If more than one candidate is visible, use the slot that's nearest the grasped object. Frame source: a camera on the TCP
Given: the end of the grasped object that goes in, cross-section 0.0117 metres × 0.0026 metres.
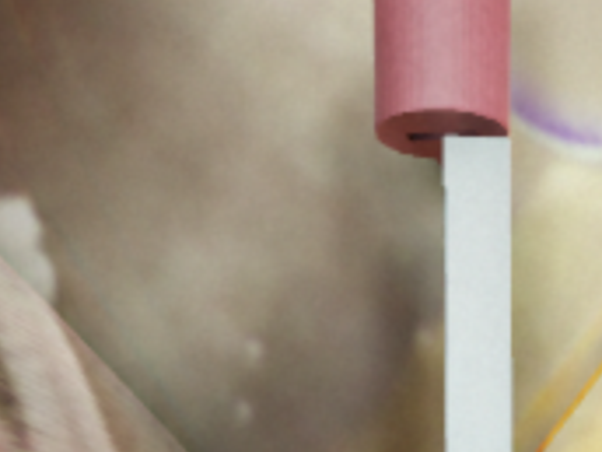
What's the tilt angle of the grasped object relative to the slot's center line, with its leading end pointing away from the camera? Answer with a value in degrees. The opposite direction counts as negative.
10
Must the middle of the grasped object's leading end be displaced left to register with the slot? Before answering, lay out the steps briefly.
Leading end at (476, 139), slot at (442, 136)
Gap along the axis ≈ 2.2 mm
Pushed straight in, it lands at (476, 126)
Its miss has a component of 34.4 px right
Scale that way ≈ 5.59 px/mm
Offset = 34.4 / 5.59 = 6.2 mm
Answer: yes
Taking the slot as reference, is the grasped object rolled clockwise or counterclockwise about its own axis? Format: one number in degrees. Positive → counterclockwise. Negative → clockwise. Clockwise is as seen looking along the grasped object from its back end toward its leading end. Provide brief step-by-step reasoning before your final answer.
Across its leading end, its midline runs from (443, 138) to (509, 140)
Matched to the slot, that would run from (444, 142) to (509, 136)
So it's rolled about 13° clockwise
Answer: -13
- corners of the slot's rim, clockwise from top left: (405, 134), (475, 130), (478, 138), (410, 141)
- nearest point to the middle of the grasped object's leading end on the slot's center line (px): (442, 149)
